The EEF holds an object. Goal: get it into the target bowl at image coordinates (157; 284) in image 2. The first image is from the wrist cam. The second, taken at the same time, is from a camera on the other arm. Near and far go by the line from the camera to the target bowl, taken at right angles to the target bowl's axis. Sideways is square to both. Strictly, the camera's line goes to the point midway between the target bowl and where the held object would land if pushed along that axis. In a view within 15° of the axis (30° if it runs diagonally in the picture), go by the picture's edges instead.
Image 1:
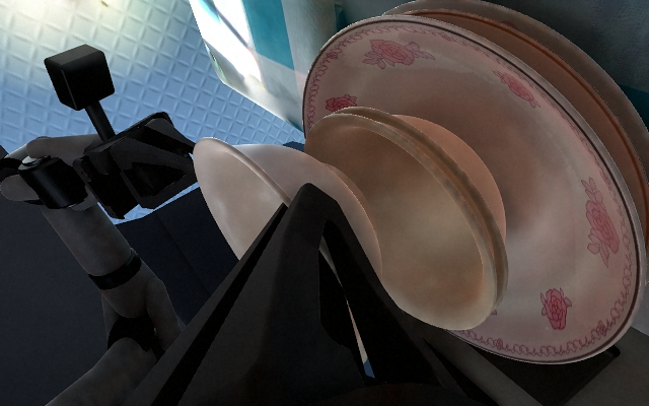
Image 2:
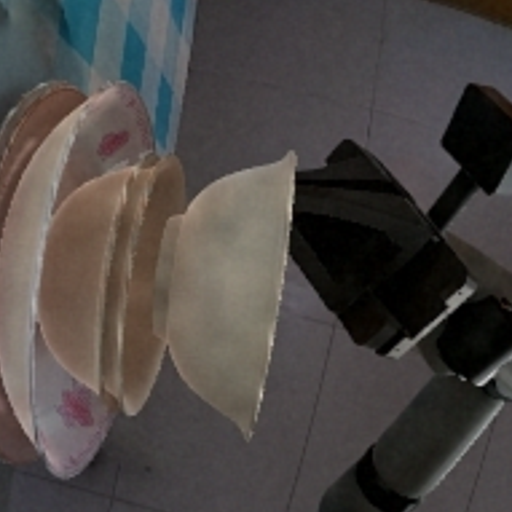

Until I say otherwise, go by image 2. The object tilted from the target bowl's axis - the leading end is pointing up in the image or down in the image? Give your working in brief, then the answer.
Leading end at (164,276)
30 mm back along its center line: (240,289)
If it were straight, that would be at (239,292)
The difference has a component of 3.0 px up in the image
At about 2.54 px/mm, that's 3.0 / 2.54 = 1.2 mm
Its back end leans asin(1.2 / 30) = 2° that way, so its leading end points down in the image
=> down
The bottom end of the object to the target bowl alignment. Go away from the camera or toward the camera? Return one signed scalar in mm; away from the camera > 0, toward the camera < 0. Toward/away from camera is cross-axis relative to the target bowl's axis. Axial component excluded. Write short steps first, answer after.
Image 2: leading end at (164,276), target bowl at (157,284)
Image 1: leading end at (339,206), target bowl at (381,227)
Let g be the gap along the axis, d the offset away from image 2's camera, and s the offset downward in image 2
s ≈ -3.9 mm
In image 2 it looks 2.1 mm out along the axis: 0.98 g + 0.19 d = 2.1
In image 1 it looks -20.5 mm across the axis (down is positive): 0.86 d + 0.51 s = -20.5
Solving: g = 6.3 mm, d = -21.5 mm
=> 21.5
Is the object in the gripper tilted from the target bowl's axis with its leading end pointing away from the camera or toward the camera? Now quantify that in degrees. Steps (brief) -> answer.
If it were straight, the object would be seen about 80° from end-on
It's seen about 82° from end-on
Its back end leans 82 - 80 = 2° away from the camera, so its leading end points toward the camera
=> 2 deg toward
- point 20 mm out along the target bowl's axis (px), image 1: (349,252)
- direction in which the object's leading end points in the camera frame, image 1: [0.73, -0.52, 0.44]
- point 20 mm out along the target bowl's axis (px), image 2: (203,294)
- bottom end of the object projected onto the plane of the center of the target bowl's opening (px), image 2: (149,273)
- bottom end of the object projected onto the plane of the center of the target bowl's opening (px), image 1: (349,199)
